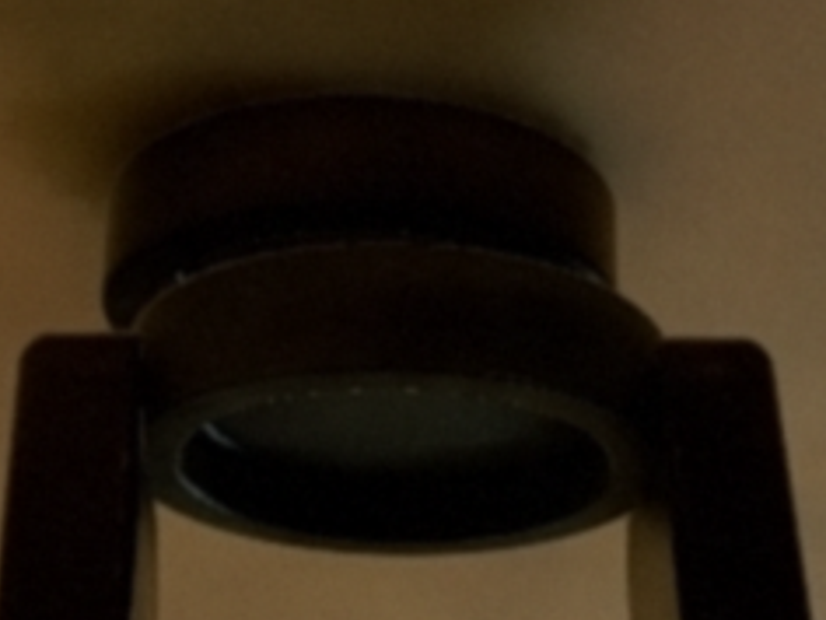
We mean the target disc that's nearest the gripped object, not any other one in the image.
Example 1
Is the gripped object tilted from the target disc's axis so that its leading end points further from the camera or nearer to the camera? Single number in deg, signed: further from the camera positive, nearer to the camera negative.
-1
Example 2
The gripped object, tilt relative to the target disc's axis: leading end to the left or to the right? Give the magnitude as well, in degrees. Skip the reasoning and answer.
Right, 1°
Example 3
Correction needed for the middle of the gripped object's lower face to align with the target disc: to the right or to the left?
Left
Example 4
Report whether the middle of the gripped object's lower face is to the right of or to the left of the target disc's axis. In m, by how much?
Right, 0.002 m
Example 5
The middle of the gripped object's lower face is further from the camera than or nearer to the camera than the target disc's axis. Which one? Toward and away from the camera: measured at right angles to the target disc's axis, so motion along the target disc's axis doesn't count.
Nearer
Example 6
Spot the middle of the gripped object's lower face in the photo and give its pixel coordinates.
(399, 351)
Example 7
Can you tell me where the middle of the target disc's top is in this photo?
(360, 320)
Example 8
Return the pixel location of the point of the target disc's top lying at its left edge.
(98, 315)
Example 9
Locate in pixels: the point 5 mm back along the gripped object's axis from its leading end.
(397, 431)
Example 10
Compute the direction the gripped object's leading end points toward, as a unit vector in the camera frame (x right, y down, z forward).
[0.00, -0.91, 0.41]
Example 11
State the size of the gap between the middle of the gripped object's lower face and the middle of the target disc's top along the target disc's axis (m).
0.005 m
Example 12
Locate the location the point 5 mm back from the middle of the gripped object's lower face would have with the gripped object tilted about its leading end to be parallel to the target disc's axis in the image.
(398, 431)
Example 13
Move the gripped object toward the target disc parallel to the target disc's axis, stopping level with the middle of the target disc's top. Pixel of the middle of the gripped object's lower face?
(400, 277)
